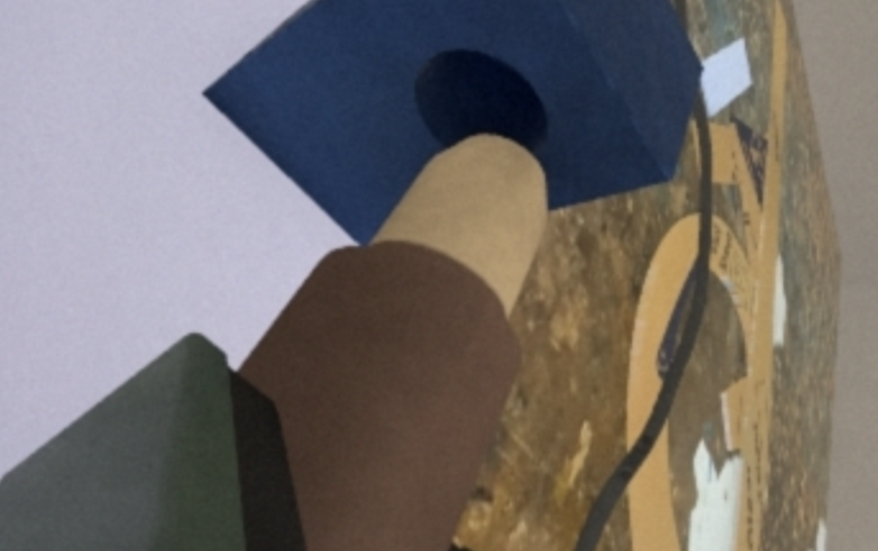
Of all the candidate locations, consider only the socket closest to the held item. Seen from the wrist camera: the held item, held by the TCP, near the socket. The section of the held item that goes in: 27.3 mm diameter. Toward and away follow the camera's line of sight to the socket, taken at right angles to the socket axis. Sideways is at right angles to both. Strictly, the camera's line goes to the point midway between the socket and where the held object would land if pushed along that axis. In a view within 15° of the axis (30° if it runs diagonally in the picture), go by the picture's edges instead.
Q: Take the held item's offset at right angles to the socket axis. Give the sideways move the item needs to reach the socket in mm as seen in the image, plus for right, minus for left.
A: -9.0 mm

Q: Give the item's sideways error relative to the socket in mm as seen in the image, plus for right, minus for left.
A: +9.0 mm

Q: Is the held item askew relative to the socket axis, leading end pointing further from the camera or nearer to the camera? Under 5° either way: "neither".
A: neither

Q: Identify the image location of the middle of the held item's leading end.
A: (502, 169)

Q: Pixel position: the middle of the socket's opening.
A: (479, 114)

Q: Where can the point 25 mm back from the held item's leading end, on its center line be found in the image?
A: (445, 271)

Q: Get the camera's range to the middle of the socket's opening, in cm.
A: 11.9 cm

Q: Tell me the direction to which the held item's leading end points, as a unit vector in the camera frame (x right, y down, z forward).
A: [0.35, -0.73, 0.59]

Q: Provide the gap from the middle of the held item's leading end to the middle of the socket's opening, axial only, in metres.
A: 0.0105 m

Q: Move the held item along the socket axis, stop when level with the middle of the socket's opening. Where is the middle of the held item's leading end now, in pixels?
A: (521, 134)
